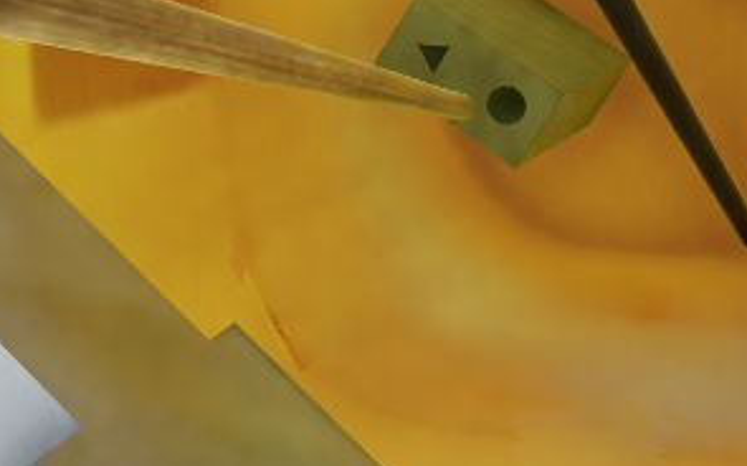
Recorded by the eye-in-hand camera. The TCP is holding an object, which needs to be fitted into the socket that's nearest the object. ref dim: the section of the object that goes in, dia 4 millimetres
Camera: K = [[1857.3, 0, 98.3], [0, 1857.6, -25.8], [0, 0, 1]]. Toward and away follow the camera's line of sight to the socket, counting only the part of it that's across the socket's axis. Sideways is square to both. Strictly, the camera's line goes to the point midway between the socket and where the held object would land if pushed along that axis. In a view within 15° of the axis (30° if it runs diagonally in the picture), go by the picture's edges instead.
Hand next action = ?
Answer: Tilt the object's rear end 9° down in the image and 9° away from the camera, pivoting on its leading end. Move the object 2.2 mm down in the image and 2.3 mm toward the camera. Then slide it straight in.
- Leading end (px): x=464, y=107
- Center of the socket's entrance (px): x=506, y=105
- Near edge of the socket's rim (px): x=523, y=97
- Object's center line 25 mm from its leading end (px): x=415, y=95
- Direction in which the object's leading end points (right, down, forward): [0.42, 0.13, 0.90]
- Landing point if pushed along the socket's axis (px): x=485, y=98
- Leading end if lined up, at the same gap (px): x=485, y=115
